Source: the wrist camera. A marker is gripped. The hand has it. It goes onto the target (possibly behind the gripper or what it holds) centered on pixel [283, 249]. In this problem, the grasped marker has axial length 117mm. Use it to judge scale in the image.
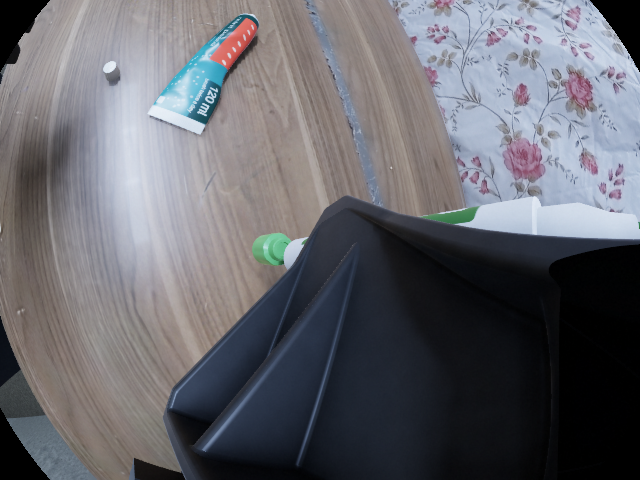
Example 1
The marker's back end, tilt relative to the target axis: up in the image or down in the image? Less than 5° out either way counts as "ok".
ok

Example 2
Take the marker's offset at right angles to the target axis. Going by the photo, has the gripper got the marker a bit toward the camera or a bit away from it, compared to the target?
A bit away from the camera, 3.9 mm.
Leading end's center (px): (300, 258)
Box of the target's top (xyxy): [273, 238, 293, 260]
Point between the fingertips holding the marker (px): (356, 217)
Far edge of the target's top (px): (293, 249)
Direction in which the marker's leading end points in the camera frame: [-0.51, 0.07, 0.85]
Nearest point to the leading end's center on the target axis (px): (292, 248)
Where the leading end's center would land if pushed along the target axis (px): (290, 257)
